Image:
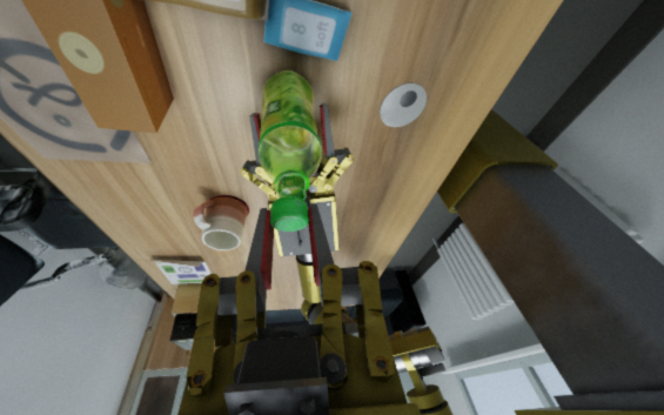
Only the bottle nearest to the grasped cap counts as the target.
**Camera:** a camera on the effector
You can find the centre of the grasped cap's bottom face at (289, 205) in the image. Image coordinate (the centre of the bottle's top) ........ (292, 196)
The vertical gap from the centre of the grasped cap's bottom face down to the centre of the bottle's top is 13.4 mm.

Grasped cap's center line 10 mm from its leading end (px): (289, 216)
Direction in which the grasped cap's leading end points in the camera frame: [-0.06, -0.86, 0.51]
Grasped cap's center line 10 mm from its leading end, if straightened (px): (289, 215)
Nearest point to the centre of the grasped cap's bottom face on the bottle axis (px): (292, 208)
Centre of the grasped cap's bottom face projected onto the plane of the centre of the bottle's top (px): (288, 193)

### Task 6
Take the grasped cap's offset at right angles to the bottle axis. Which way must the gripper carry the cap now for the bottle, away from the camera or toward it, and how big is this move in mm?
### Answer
Away from the camera, 3 mm.

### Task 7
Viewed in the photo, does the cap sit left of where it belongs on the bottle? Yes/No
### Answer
Yes

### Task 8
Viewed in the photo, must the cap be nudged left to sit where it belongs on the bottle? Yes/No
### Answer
No

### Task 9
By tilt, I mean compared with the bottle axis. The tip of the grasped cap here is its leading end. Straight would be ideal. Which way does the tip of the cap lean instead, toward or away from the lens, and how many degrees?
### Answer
Toward the lens, 10°
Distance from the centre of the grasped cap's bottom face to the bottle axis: 4 mm
